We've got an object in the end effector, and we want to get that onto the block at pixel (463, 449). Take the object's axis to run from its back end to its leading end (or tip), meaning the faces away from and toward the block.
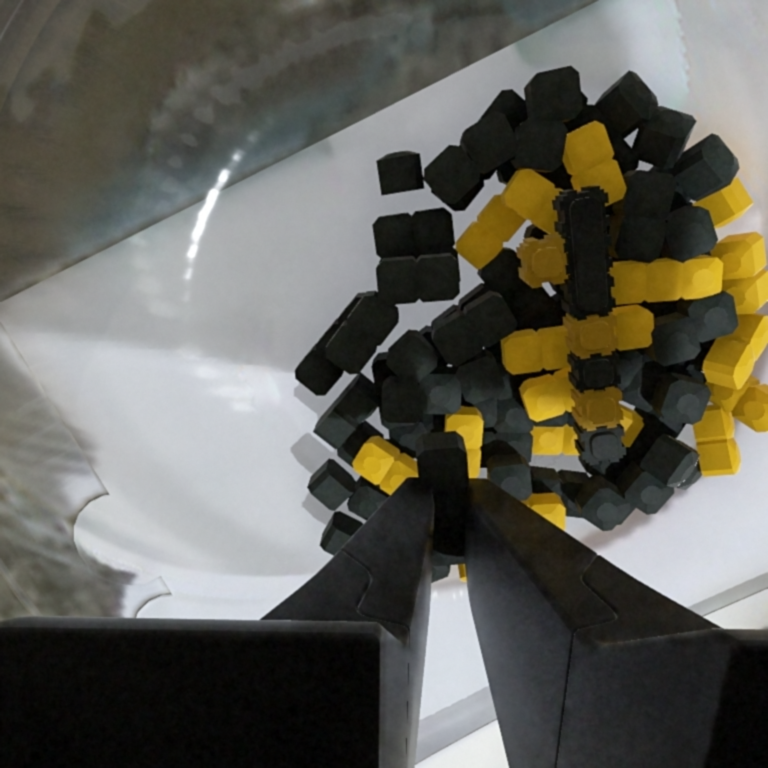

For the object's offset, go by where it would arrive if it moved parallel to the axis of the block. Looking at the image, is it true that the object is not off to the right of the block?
Yes
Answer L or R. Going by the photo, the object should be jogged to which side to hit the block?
R
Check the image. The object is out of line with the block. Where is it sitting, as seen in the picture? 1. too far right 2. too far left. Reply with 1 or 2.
2
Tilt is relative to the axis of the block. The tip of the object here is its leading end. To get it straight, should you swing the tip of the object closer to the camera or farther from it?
farther
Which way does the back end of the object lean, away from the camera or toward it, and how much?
Away from the camera, 4 degrees.
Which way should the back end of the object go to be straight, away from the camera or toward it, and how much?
Toward the camera, 4 degrees.
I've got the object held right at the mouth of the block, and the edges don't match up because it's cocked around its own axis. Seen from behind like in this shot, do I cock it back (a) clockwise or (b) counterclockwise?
a
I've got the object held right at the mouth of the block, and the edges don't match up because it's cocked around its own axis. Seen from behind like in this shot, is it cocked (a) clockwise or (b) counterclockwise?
b
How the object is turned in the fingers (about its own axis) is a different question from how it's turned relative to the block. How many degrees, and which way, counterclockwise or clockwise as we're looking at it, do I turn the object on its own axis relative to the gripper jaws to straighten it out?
7 degrees clockwise
